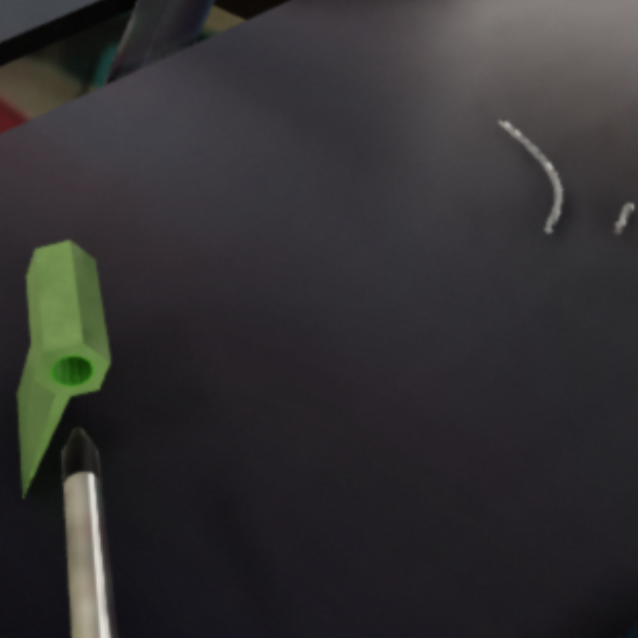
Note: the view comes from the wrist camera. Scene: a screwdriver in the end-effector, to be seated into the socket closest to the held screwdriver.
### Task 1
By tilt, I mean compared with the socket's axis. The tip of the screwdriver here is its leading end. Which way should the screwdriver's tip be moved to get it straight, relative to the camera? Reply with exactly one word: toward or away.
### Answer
toward

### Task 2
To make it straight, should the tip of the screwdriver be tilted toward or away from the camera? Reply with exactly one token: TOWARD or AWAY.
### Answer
TOWARD

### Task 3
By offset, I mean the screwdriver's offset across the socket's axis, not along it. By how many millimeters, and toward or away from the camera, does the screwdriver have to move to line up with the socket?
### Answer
5.6 mm away from the camera.
